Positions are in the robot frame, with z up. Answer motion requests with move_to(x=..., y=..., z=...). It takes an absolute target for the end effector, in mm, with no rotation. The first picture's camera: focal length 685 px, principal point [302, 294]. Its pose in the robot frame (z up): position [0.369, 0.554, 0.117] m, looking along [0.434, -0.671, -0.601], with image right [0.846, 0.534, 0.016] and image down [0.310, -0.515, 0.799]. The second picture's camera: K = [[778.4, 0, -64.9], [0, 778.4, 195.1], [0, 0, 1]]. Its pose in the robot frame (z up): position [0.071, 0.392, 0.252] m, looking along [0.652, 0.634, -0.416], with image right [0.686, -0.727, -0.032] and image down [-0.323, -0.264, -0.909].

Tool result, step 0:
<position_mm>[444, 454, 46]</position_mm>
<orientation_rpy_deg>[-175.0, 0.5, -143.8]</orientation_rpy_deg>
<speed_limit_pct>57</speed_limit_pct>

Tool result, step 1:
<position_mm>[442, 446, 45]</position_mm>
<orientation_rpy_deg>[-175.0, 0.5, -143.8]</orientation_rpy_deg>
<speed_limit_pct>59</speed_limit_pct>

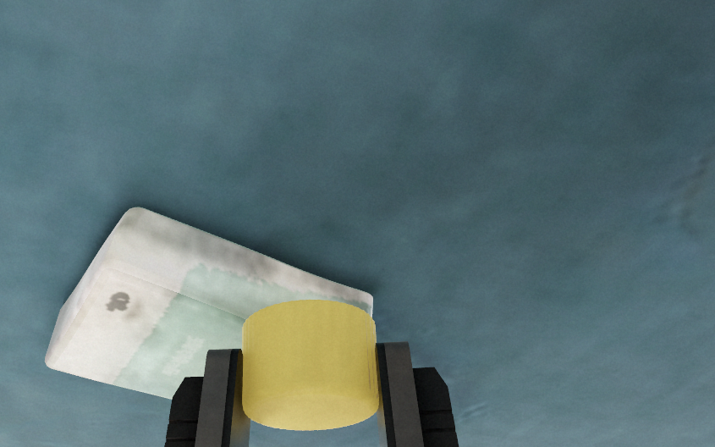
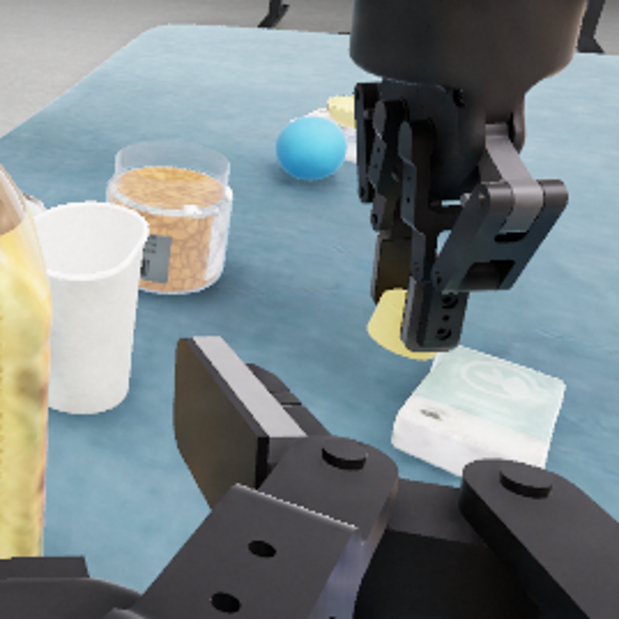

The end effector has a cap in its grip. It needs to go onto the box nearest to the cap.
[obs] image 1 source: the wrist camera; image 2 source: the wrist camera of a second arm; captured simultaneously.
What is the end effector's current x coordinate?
442

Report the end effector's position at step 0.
[444, 454, 46]

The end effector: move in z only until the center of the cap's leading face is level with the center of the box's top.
move_to(x=442, y=446, z=37)

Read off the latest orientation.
[-175.0, 0.5, -143.8]
